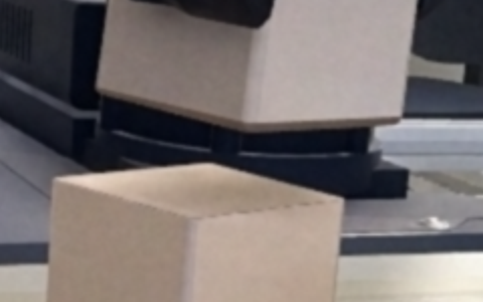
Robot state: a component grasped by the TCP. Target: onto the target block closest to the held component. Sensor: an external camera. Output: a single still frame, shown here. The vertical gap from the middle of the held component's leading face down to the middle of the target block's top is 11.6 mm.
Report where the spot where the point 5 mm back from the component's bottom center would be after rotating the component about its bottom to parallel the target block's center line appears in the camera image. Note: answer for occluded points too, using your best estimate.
[250, 73]
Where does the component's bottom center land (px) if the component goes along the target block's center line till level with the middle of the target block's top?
[241, 193]
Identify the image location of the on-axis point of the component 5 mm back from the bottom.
[251, 73]
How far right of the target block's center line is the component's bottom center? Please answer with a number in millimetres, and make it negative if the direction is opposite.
5.6
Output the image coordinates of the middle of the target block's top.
[200, 188]
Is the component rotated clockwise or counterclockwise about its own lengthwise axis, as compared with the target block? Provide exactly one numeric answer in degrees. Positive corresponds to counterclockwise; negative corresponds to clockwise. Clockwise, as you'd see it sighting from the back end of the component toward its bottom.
-1
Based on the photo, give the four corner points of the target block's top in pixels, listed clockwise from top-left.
[49, 177], [210, 162], [351, 198], [189, 219]
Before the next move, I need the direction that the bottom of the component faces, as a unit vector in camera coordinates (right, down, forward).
[-0.10, 0.96, 0.28]
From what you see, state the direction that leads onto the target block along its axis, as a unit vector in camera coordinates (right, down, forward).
[-0.07, 0.96, 0.27]
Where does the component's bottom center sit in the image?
[247, 109]
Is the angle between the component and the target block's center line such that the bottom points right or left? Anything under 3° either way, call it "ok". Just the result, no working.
ok
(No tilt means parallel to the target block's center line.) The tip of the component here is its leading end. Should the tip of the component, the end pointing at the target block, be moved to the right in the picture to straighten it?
Yes
